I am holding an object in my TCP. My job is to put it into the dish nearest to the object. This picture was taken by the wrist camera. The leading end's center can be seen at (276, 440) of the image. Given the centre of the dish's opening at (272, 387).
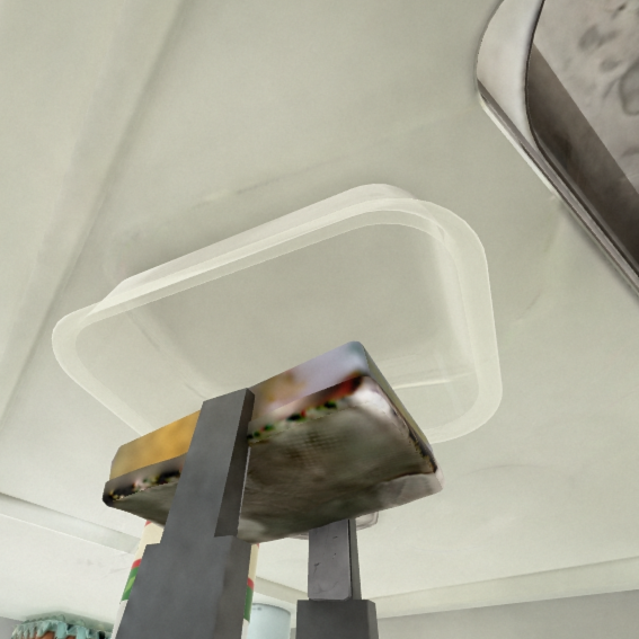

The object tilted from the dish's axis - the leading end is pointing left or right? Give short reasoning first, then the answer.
Leading end at (276, 440)
20 mm back along its center line: (279, 495)
If it were straight, that would be at (269, 494)
The difference has a component of 10.0 px right
At about 3.13 px/mm, that's 10.0 / 3.13 = 3.2 mm
Its rear end leans asin(3.2 / 20) = 9° that way, so its leading end points left
Answer: Left
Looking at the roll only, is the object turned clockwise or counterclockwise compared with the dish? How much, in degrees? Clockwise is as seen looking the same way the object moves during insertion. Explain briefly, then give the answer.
Across its leading end, its midline runs from (177, 477) to (399, 394)
Matched to the dish, that would run from (169, 472) to (403, 401)
So it's rolled about 6° counterclockwise
Answer: 6° counterclockwise
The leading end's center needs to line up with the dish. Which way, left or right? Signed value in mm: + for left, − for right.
4.5
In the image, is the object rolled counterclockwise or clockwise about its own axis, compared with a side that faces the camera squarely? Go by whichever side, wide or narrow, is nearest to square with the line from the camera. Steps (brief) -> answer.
Across its leading end, its midline runs from (177, 477) to (399, 394)
Square to the camera, that would run from (146, 448) to (403, 432)
So it's rolled about 30° counterclockwise
Answer: Counterclockwise
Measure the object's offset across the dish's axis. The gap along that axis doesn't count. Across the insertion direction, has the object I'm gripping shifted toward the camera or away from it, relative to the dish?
It has shifted toward the camera.
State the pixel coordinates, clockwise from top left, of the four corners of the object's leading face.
(114, 442), (360, 333), (427, 438), (226, 503)
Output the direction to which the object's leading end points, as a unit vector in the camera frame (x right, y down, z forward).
[-0.05, -0.71, 0.70]
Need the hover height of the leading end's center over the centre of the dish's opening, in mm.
36.0
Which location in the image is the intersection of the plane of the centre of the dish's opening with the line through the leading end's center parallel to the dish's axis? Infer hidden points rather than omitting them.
(285, 365)
